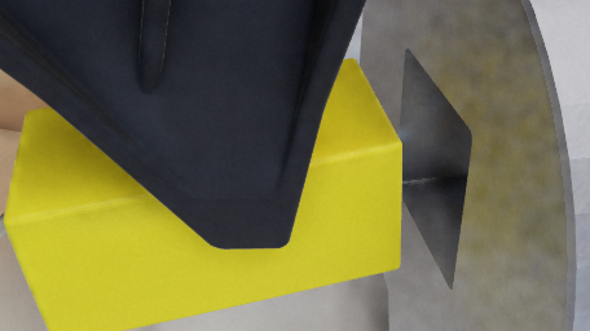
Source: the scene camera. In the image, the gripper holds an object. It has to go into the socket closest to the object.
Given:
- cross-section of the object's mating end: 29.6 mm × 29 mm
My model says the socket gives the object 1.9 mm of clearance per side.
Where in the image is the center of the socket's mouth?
(427, 163)

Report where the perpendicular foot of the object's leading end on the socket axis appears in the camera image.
(383, 168)

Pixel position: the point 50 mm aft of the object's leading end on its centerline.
(98, 214)

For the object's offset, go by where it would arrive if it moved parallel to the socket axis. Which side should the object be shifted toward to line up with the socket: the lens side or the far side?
the lens side

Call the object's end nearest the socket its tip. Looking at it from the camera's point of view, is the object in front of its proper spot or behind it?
behind

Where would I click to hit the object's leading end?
(378, 160)

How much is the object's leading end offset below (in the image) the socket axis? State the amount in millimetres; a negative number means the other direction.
-2

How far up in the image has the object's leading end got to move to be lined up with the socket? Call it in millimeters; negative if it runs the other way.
-2

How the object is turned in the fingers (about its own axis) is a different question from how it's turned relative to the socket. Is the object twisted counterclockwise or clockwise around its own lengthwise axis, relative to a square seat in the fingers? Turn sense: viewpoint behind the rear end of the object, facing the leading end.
Clockwise

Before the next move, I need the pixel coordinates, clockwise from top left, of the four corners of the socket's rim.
(405, 44), (473, 133), (452, 294), (394, 184)

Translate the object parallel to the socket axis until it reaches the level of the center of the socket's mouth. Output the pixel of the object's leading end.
(421, 155)

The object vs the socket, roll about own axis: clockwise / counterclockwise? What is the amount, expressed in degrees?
Clockwise, 4.1°

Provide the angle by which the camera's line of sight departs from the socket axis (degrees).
71.1°

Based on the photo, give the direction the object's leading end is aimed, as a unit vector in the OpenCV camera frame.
[0.97, -0.16, 0.20]

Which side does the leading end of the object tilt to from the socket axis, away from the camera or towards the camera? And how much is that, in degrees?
Towards, 2.2°

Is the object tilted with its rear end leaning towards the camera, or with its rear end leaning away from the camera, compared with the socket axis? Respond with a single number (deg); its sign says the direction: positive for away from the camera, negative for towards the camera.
+2.2
